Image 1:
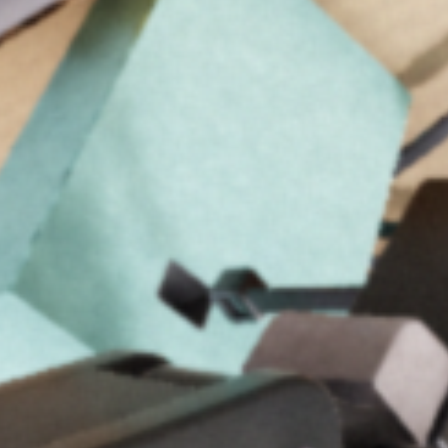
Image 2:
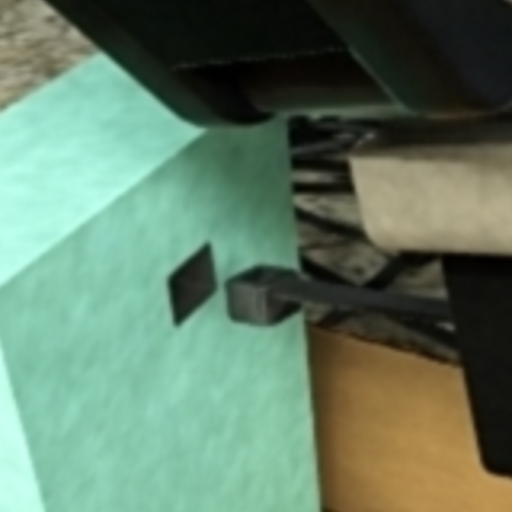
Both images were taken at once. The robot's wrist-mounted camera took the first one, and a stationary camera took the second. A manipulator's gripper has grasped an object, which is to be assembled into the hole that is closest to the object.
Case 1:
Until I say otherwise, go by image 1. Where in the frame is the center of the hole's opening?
(186, 295)

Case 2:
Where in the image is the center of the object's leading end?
(224, 296)

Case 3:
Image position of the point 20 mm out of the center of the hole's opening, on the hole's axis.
(275, 262)

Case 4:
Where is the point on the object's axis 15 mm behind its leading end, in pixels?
(297, 297)

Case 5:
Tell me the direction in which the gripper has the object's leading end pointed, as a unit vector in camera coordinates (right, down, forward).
[-0.71, 0.19, 0.68]

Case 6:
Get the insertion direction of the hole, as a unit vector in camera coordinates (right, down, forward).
[-0.68, 0.42, 0.60]

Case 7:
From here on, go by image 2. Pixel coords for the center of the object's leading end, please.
(241, 291)

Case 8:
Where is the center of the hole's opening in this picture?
(192, 284)

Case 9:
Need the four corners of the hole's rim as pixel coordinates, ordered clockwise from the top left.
(168, 278), (209, 242), (215, 290), (176, 327)

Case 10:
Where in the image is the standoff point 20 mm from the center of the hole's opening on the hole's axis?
(333, 316)

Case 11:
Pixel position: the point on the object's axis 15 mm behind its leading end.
(338, 304)

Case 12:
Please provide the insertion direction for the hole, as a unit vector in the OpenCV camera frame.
[-0.85, -0.23, 0.47]

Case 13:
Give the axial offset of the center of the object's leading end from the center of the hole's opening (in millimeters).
8

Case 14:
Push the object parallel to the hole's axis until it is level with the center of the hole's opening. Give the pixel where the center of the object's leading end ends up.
(185, 278)

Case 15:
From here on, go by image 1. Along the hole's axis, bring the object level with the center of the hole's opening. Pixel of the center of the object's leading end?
(189, 308)

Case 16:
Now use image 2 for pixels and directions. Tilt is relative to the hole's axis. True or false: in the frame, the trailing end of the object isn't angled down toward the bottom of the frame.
True

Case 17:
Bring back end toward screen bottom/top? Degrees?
Toward screen bottom, 4°

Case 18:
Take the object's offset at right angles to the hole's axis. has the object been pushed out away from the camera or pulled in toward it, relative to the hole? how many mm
pulled in toward the camera, 2 mm

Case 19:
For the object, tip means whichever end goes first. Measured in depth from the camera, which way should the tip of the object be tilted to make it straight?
Toward the camera

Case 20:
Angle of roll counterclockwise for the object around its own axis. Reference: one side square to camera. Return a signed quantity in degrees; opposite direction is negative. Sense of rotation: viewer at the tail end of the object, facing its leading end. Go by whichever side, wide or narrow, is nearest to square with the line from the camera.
+24

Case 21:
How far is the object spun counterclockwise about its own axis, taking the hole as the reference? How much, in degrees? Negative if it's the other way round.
-9

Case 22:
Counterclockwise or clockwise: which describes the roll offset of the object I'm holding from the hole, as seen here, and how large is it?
Clockwise, 9°.
